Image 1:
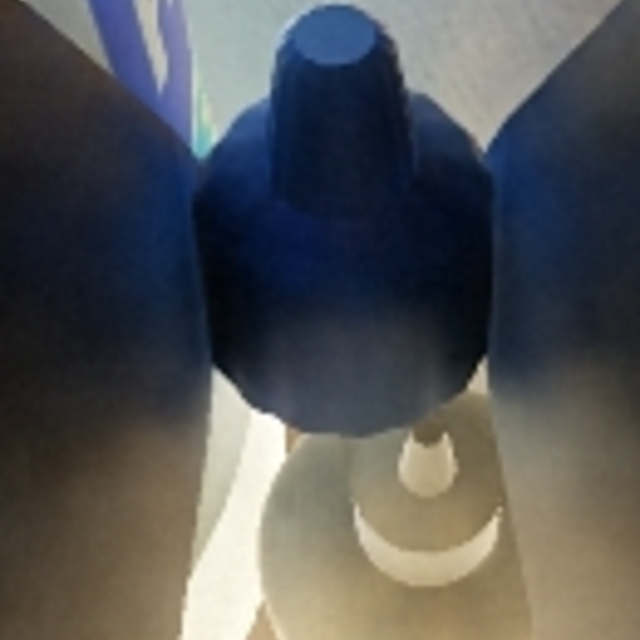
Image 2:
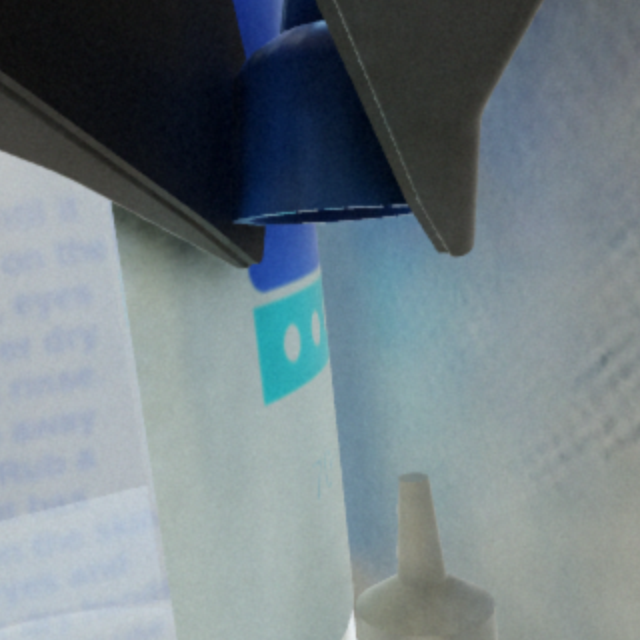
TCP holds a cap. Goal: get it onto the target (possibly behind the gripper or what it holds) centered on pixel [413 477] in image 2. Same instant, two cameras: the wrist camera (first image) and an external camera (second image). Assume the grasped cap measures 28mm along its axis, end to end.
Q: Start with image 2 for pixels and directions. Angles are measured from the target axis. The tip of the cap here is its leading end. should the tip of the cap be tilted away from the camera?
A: yes

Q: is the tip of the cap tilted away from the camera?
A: no

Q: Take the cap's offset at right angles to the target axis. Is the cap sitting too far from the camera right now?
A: Yes

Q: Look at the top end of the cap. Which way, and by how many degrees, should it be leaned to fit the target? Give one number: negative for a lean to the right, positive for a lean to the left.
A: +3°

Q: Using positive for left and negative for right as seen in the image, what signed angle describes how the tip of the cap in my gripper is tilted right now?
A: 3°
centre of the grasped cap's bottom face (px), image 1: x=349, y=306
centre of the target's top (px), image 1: x=427, y=429
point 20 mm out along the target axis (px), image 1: x=427, y=337
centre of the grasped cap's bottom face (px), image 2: x=335, y=215
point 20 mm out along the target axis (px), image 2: x=396, y=280
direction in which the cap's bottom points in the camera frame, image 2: [0.06, 0.99, 0.12]
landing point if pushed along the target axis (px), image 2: x=360, y=477
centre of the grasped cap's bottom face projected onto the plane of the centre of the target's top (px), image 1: x=363, y=435
